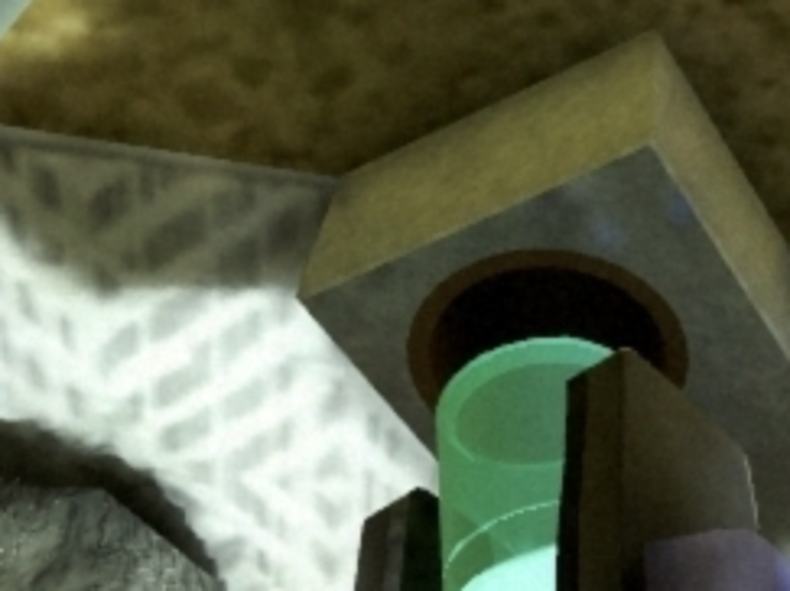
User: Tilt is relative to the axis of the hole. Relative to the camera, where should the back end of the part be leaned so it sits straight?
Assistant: Toward the camera
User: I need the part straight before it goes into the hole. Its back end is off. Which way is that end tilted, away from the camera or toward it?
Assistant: Away from the camera.
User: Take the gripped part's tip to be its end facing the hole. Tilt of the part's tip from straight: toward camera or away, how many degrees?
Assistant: Toward, 6°
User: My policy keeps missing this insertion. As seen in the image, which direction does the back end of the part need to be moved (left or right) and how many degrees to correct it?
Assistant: Left, 11 degrees
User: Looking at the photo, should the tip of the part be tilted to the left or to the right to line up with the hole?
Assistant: To the right.
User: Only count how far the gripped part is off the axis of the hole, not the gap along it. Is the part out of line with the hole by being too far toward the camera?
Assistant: Yes
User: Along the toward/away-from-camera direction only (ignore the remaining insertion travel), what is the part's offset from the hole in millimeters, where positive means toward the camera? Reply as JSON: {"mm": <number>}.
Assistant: {"mm": 3.8}
